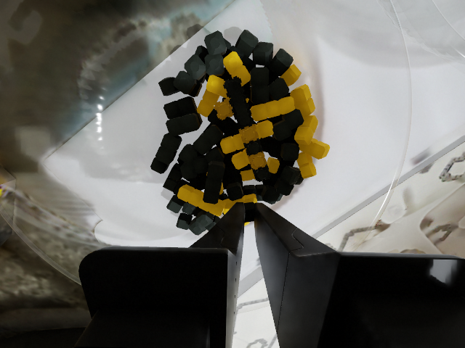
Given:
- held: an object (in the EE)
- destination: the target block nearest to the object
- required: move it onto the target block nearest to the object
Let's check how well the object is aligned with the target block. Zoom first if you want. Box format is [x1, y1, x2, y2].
[200, 150, 300, 250]
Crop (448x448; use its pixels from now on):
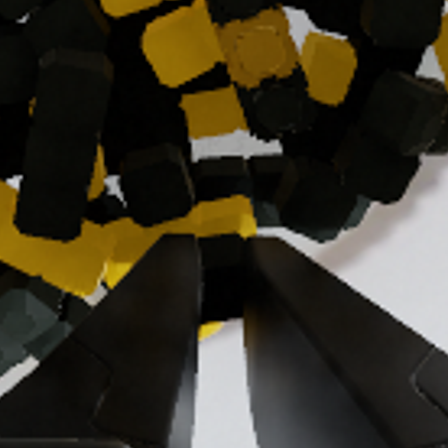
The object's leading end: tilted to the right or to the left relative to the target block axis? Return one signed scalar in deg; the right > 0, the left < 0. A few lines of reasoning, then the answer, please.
Leading end at [217, 261]
10 mm back along its center line: [222, 315]
If it were straight, that would be at [223, 304]
The difference has a component of 2.0 px to the left
At about 8.51 px/mm, that's 2.0 / 8.51 = 0.2 mm
Its tail end leans asin(0.2 / 10) = 1° that way, so its leading end points to the right
=> 1
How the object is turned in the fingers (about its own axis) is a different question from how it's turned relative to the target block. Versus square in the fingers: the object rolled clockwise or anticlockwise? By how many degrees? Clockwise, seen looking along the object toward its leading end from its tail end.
12° anticlockwise
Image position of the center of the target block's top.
[180, 255]
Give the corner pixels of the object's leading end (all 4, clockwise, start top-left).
[179, 240], [245, 230], [254, 282], [190, 291]
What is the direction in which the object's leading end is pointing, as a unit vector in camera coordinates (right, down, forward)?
[0.01, -0.48, 0.88]
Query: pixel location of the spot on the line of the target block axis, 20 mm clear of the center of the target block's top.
[186, 346]
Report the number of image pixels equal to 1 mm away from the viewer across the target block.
6.7
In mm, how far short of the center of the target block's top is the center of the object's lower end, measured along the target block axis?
3.3 mm
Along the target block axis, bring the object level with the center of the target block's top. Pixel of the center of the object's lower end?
[215, 248]
